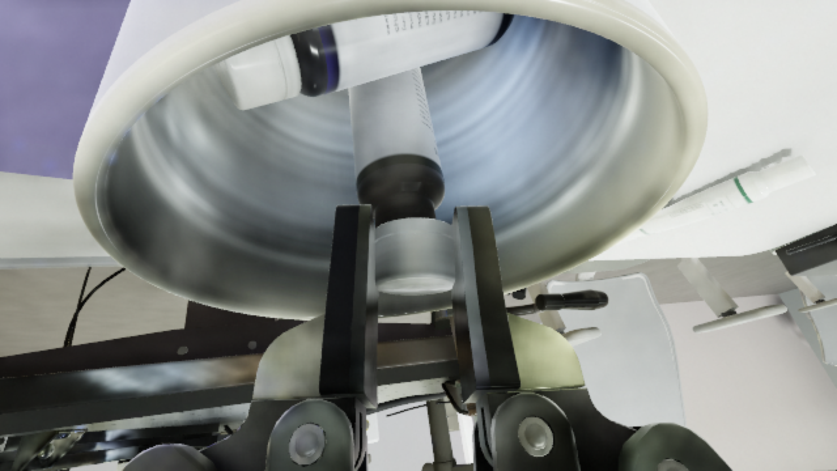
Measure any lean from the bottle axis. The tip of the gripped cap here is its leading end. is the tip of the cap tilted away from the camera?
no
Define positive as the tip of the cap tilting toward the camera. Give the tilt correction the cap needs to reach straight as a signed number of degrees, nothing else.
-5
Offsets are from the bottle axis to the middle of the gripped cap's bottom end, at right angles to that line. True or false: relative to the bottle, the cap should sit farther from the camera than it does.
True
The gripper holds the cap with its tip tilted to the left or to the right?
The tip is tilted to the right.
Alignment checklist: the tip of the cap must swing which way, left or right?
left
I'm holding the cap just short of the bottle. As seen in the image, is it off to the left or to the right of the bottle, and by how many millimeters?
To the right, 1.8 mm
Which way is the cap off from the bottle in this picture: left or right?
right
